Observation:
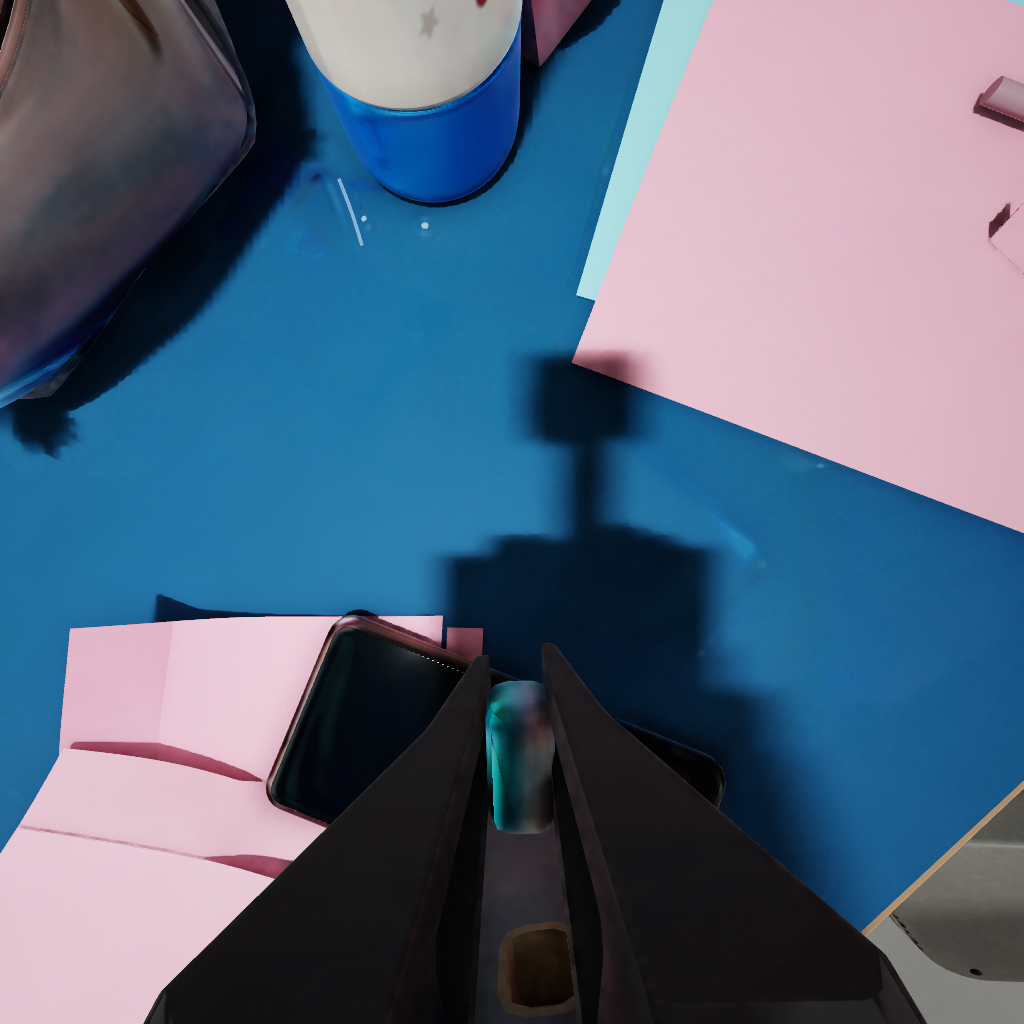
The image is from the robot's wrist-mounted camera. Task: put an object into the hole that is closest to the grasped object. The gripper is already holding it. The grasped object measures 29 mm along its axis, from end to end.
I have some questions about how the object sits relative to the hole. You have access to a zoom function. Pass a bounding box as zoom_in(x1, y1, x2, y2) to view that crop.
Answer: zoom_in(270, 514, 780, 1024)
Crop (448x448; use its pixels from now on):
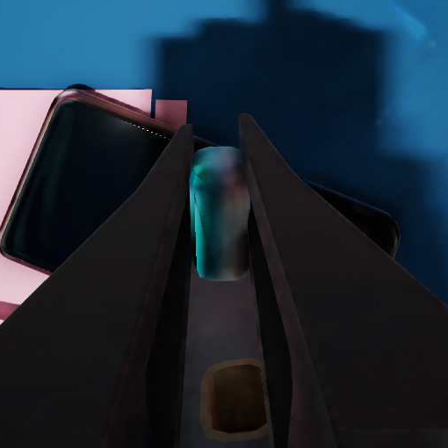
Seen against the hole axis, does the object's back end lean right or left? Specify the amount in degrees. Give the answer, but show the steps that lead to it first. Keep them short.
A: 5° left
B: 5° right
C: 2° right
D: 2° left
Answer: Leading end at [222, 264]
20 mm back along its center line: [220, 187]
If it were straight, that would be at [212, 183]
The difference has a component of 7.3 px right
At about 4.02 px/mm, that's 7.3 / 4.02 = 1.8 mm
Its back end leans asin(1.8 / 20) = 5° that way, so its leading end points left
Answer: B
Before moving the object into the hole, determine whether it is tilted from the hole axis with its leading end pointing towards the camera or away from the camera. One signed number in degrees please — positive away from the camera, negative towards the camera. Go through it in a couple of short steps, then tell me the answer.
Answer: If it were straight, the object would be seen about 58° from end-on
It's seen about 50° from end-on
Its back end leans 58 - 50 = 8° towards the camera, so its leading end points away from the camera
Answer: 8
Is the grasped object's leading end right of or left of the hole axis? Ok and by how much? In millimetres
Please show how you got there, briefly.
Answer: Leading end at [222, 264], hole at [237, 395]
Gap along the axis ≈ 32.0 mm
Pushed straight in, it lands at [238, 396]
Its miss has a component of 0.7 px right
Scale that way ≈ 4.06 px/mm
Offset = 0.7 / 4.06 = 0.2 mm
Answer: right, 0.2 mm
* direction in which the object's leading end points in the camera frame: [0.03, 1.00, 0.08]
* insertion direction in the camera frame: [0.13, 0.99, -0.04]
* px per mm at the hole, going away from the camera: 4.0
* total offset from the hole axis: 0.2 mm
